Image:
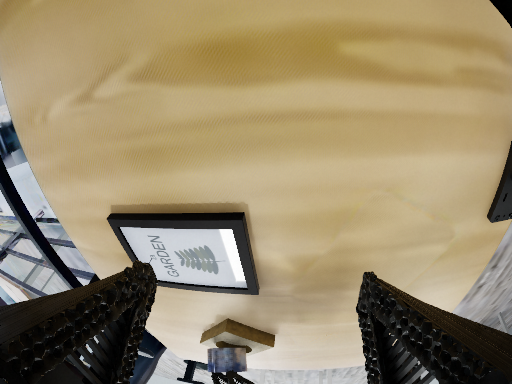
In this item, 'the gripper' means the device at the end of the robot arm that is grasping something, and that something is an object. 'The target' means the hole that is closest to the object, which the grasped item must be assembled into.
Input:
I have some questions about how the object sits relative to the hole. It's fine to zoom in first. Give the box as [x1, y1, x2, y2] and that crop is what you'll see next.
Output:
[180, 284, 280, 384]
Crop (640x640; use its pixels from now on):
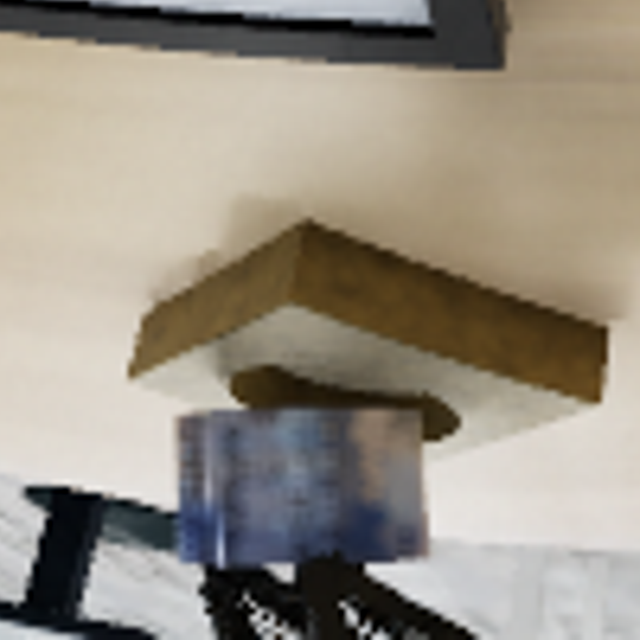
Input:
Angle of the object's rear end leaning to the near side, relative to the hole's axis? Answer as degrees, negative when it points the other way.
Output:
-13
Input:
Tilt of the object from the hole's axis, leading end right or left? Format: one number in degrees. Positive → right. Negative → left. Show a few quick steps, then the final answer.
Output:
Leading end at (297, 417)
50 mm back along its center line: (304, 555)
If it were straight, that would be at (270, 548)
The difference has a component of 34.3 px right
At about 3.08 px/mm, that's 34.3 / 3.08 = 11.1 mm
Its rear end leans asin(11.1 / 50) = 13° that way, so its leading end points left
Answer: -13
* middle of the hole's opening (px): (343, 408)
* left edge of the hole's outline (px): (226, 384)
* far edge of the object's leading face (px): (291, 425)
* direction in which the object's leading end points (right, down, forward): [-0.08, -0.74, 0.67]
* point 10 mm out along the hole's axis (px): (338, 432)
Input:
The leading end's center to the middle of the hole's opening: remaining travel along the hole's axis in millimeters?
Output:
Hard to tell from this far: roughly 0 to 59 mm. A closer look would settle it.
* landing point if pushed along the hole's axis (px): (304, 381)
